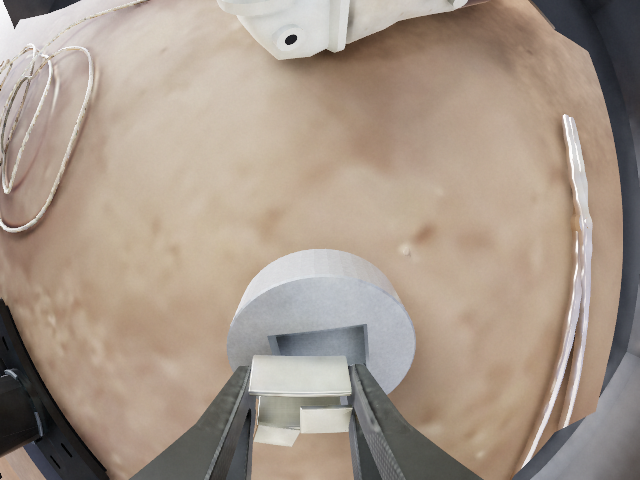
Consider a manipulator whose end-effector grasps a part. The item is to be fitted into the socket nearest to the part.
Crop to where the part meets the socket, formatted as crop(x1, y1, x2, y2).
crop(140, 180, 440, 480)
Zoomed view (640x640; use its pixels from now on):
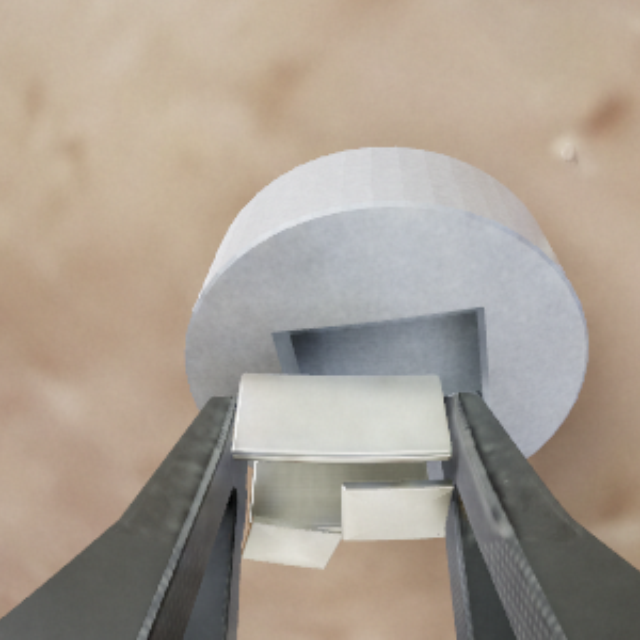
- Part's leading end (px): (340, 412)
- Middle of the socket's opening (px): (388, 387)
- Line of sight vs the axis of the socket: 42 degrees
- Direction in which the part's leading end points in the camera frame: [-0.06, -0.45, 0.89]
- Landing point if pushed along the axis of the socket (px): (341, 385)
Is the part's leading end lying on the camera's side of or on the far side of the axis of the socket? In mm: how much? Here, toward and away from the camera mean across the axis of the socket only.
Camera's side, 0.5 mm
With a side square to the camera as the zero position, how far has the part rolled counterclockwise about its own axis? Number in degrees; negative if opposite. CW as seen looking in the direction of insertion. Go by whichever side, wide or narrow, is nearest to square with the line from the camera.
0
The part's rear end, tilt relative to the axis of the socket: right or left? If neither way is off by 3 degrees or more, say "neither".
neither
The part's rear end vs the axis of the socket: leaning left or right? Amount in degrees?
Right, 2 degrees
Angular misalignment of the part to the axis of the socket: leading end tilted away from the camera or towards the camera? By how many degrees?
Towards, 8 degrees
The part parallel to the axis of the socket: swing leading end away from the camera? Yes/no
Yes
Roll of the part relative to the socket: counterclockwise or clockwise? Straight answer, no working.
Clockwise
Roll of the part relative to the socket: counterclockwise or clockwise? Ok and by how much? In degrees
Clockwise, 10 degrees
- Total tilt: 9 degrees
